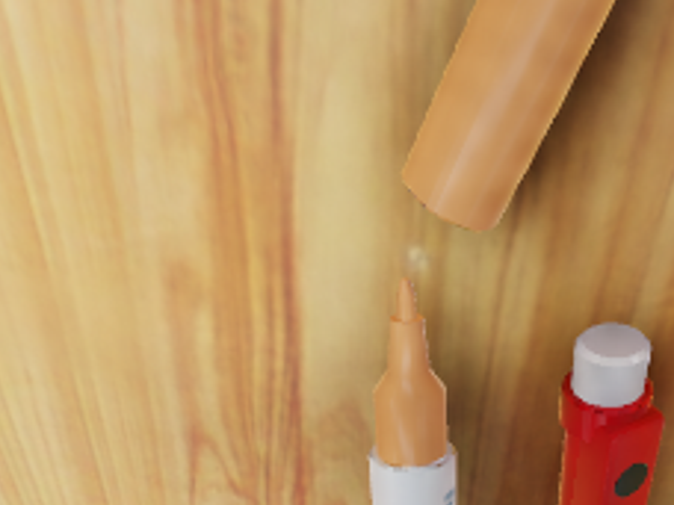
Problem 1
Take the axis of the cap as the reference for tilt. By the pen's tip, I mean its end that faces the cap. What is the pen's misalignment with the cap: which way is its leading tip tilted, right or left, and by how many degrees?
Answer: Left, 28 degrees

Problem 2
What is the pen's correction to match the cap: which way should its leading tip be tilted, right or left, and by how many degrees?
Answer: Right, 28 degrees

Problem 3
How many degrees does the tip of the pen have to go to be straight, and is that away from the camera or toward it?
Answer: 8°, toward the camera

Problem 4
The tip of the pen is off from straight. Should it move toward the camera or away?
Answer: toward

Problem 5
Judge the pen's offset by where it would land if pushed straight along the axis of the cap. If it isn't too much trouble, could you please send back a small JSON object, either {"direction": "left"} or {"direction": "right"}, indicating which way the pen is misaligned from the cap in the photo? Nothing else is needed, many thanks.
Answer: {"direction": "left"}

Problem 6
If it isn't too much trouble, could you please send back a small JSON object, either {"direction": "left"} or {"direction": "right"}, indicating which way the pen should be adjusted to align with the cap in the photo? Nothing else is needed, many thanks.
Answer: {"direction": "right"}
